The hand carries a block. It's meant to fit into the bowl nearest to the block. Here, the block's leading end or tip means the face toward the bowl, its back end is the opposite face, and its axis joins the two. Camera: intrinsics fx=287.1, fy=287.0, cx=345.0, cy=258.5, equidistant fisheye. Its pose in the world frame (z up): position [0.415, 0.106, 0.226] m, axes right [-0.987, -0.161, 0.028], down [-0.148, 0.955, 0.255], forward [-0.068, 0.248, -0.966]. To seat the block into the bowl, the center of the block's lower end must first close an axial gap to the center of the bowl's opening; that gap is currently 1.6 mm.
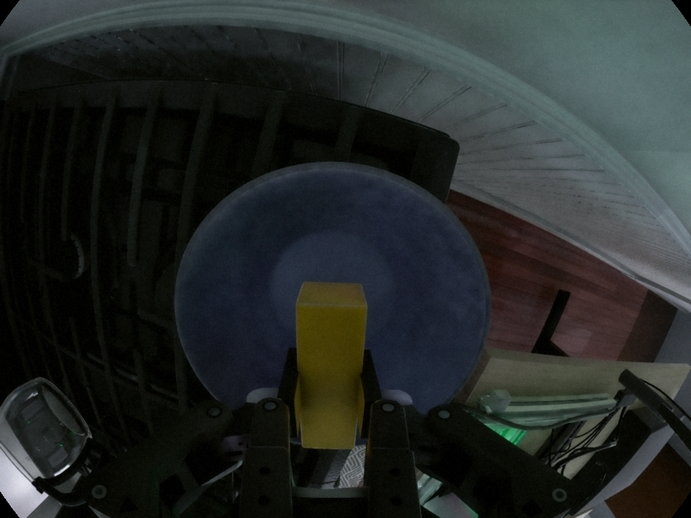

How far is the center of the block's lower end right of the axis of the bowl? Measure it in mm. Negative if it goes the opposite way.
0.0
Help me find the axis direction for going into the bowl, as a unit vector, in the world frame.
[0.00, 0.00, -1.00]
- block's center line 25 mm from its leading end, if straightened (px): (329, 390)
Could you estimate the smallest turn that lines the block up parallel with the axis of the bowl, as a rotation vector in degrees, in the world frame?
[-1, 0, 0]
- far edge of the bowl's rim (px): (327, 445)
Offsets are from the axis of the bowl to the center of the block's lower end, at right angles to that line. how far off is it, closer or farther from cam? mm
farther, 8.6 mm
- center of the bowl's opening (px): (330, 342)
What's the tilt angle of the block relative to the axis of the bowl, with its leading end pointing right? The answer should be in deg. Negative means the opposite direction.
0
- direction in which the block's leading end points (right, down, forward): [-0.03, -0.23, 0.97]
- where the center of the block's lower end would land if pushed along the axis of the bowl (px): (330, 356)
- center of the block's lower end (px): (330, 358)
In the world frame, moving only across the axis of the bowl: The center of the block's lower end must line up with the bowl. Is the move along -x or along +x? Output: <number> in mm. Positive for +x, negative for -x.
0.9
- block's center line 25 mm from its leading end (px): (328, 389)
